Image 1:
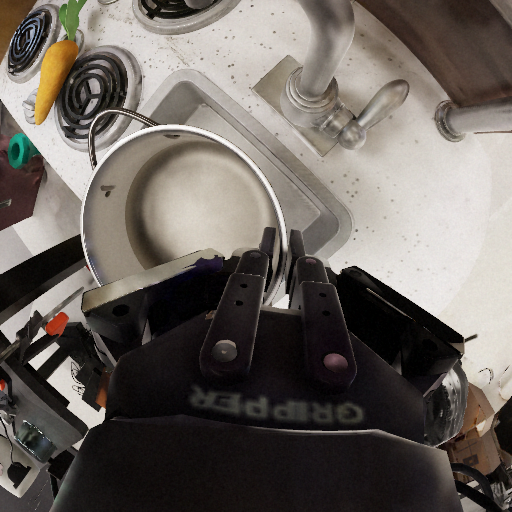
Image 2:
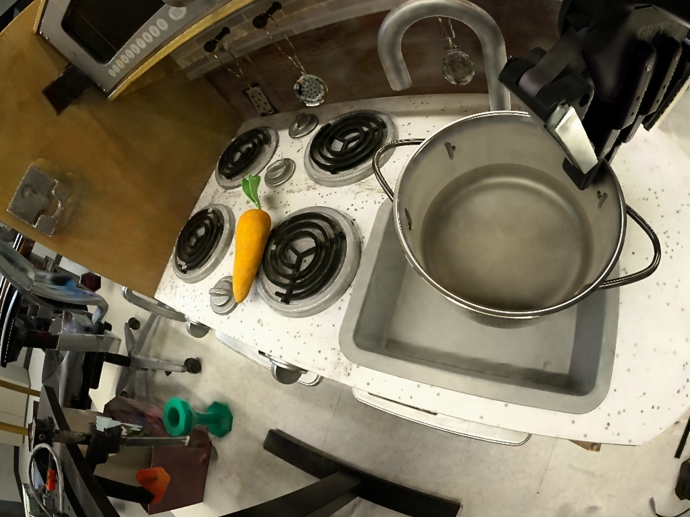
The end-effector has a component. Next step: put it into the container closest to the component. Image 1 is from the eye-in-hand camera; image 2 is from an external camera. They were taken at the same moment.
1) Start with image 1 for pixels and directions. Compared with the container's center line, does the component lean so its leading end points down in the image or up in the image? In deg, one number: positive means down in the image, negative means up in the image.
1

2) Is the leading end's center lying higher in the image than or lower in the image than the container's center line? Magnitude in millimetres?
1 mm lower
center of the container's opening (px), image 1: [210, 203]
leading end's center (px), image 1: [201, 220]
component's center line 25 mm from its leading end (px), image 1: [189, 228]
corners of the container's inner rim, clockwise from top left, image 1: [183, 75], [345, 227], [239, 318], [101, 189]
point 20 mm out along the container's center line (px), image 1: [204, 206]
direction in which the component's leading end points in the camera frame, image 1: [0.12, -0.34, 0.93]
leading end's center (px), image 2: [506, 244]
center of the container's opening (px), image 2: [488, 287]
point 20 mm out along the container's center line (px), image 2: [488, 279]
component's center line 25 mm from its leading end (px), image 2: [508, 226]
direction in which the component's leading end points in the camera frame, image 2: [0.41, 0.41, 0.82]
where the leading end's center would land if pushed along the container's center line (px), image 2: [501, 280]
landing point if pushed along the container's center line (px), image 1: [223, 204]
